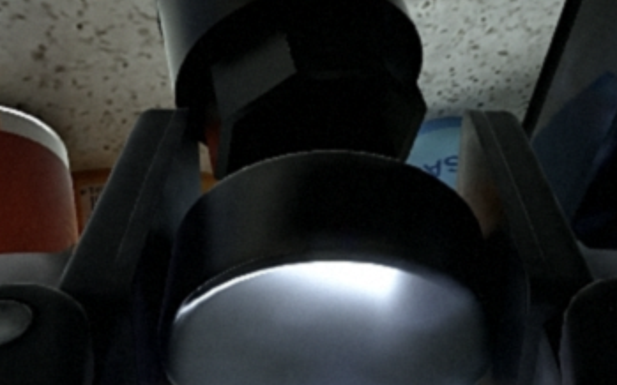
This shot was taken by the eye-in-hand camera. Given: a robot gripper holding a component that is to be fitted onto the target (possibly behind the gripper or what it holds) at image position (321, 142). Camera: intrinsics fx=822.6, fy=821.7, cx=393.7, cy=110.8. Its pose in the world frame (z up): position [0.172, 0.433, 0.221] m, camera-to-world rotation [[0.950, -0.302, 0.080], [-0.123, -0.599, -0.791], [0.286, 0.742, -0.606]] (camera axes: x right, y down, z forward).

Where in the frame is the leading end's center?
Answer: (331, 255)
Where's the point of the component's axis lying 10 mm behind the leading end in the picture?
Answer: (331, 337)
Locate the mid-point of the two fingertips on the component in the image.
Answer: (330, 175)
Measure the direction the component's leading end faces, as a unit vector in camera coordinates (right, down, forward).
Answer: [-0.06, -0.66, 0.75]
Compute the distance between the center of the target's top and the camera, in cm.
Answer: 10.1 cm
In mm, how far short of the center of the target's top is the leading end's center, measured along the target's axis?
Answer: 17.1 mm
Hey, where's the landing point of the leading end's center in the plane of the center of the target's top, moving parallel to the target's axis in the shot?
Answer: (296, 133)
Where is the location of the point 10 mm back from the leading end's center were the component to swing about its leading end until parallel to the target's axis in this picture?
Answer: (355, 341)
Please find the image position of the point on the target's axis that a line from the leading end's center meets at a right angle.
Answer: (357, 262)
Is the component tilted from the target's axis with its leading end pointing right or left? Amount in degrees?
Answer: 12 degrees right
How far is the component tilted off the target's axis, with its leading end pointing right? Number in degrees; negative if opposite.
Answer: 12
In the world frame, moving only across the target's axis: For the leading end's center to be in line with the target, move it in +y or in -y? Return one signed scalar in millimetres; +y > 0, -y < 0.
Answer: -3.2
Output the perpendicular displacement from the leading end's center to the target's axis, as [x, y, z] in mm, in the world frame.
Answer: [2.4, -3.2, 0.0]
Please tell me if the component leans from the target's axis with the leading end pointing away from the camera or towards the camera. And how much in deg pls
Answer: 11 degrees away
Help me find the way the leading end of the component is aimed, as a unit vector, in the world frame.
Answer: [0.20, -0.19, -0.96]
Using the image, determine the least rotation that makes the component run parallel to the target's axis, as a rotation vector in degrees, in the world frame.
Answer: [11, 12, 0]
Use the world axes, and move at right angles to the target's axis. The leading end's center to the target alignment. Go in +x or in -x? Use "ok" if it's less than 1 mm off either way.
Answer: +x
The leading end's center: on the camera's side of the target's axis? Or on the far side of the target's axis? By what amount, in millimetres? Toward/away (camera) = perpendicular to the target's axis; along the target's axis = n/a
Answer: 3.1 mm to the camera's side
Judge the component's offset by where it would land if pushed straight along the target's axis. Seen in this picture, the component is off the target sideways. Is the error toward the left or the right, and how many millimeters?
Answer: Toward the left, 2.5 mm
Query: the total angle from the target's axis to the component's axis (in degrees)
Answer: 16
